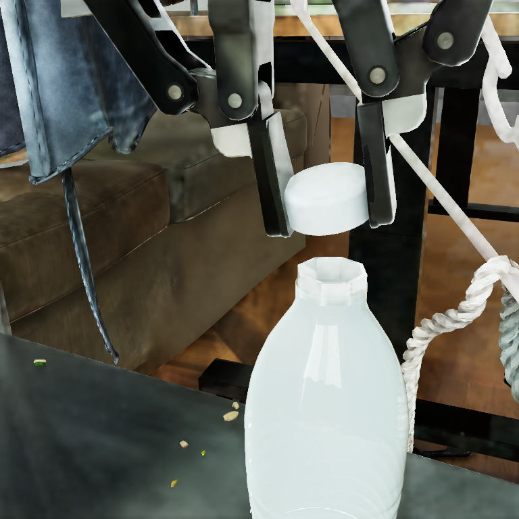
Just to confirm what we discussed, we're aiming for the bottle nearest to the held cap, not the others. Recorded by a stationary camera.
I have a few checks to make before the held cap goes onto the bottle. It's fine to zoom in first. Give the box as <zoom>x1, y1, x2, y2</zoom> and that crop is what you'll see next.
<zoom>220, 150, 400, 330</zoom>
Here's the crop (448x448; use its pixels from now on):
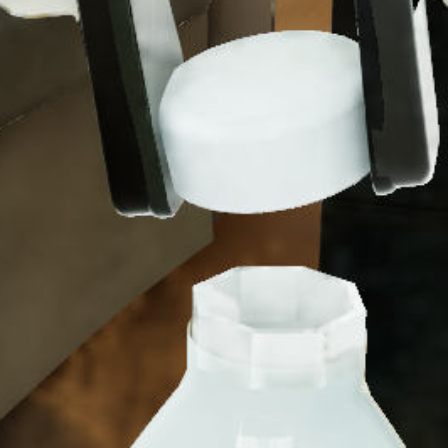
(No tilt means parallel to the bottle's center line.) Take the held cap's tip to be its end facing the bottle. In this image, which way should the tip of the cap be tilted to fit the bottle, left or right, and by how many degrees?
Left, 11 degrees
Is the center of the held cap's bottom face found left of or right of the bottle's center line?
Left
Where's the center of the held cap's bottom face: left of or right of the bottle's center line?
Left
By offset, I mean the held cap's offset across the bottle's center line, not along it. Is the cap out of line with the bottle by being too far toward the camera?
Yes
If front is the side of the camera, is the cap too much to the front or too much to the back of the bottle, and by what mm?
Too much to the front, 1.5 mm.
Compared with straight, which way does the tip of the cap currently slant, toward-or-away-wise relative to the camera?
Away from the camera
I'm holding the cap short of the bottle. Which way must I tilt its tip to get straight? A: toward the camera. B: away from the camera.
A
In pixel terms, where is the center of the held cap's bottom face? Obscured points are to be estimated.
(276, 156)
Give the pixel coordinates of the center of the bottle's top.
(277, 297)
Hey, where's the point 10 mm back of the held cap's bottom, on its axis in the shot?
(264, 89)
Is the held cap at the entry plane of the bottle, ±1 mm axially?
No
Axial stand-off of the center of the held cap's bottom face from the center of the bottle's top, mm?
21.2 mm
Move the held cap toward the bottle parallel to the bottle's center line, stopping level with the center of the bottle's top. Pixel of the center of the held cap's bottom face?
(272, 301)
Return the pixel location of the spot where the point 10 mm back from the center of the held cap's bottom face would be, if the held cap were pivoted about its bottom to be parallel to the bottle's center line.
(278, 83)
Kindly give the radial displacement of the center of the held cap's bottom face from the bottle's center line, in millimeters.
1.7
